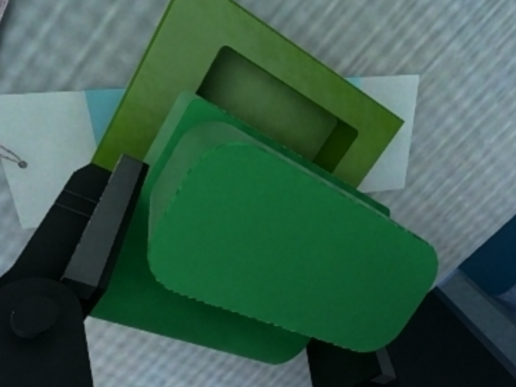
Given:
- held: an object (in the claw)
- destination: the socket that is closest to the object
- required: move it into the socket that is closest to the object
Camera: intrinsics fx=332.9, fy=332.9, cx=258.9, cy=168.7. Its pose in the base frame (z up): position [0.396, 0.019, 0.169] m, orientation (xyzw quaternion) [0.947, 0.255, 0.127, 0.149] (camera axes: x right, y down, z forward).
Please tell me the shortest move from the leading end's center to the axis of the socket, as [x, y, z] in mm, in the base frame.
[6.7, 17.0, 0.0]
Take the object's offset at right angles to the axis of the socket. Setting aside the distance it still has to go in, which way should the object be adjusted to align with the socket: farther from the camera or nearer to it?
Nearer
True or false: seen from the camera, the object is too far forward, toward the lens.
False
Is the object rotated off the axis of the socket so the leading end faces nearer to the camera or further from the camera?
further
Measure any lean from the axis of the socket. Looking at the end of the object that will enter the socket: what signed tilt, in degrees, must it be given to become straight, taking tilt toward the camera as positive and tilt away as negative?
2°
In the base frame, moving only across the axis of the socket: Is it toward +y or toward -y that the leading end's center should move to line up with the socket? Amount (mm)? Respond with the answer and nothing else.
17.0 mm +y
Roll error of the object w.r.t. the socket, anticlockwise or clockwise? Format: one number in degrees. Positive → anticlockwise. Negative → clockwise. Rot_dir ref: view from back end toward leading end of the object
-1
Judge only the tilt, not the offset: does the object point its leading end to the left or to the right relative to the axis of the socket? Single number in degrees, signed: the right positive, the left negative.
-8
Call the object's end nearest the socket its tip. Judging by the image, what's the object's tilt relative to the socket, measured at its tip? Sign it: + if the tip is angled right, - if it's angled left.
-8°
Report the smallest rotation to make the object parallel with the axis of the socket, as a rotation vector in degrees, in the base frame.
[7, -4, 0]
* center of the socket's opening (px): (253, 161)
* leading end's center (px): (222, 218)
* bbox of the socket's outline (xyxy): [140, 42, 360, 253]
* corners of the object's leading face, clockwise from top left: (183, 86), (338, 178), (251, 318), (85, 265)
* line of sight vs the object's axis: 27 deg
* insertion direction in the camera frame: [-0.16, -0.35, 0.92]
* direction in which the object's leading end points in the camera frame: [-0.29, -0.27, 0.92]
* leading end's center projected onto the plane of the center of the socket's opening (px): (218, 188)
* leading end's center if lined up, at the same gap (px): (264, 186)
